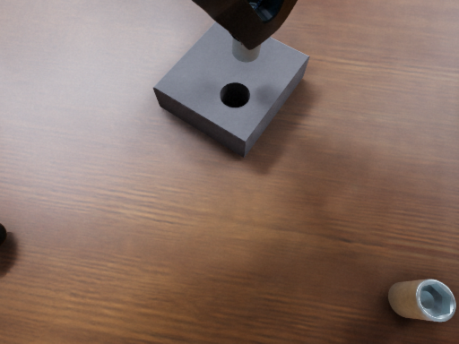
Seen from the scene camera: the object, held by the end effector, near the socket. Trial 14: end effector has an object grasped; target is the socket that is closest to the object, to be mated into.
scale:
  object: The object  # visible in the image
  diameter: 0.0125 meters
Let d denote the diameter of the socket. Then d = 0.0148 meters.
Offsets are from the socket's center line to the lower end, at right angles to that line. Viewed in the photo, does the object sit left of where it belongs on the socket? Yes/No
No
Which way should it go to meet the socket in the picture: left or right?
Left
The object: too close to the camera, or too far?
Too far
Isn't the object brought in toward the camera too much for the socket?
No
